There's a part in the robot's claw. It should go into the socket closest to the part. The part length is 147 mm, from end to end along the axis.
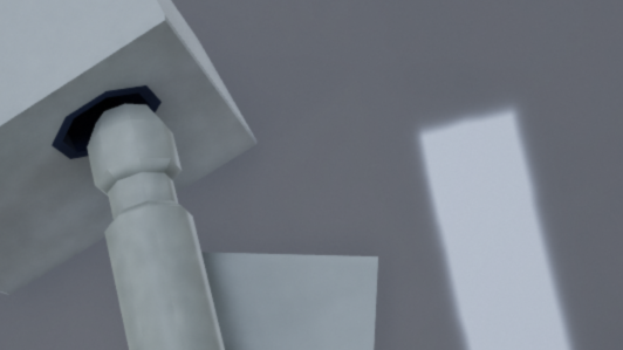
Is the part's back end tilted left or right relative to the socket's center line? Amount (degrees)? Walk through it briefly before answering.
Leading end at (124, 117)
30 mm back along its center line: (166, 303)
If it were straight, that would be at (215, 286)
The difference has a component of 51.1 px left
At about 7.1 px/mm, that's 51.1 / 7.1 = 7.2 mm
Its back end leans asin(7.2 / 30) = 14° that way, so its leading end points right
=> Left, 14°
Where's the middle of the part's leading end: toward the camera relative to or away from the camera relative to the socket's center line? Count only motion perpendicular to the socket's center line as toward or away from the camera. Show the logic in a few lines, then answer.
Leading end at (124, 117), socket at (107, 123)
Gap along the axis ≈ 1.8 mm
Pushed straight in, it lands at (119, 107)
Its miss has a component of 8.3 px toward the camera
Scale that way ≈ 3.11 px/mm
Offset = 8.3 / 3.11 = 2.7 mm
=> Toward
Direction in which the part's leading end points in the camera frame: [-0.22, -0.92, 0.31]
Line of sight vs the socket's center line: 63°
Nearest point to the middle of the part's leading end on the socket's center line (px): (112, 132)
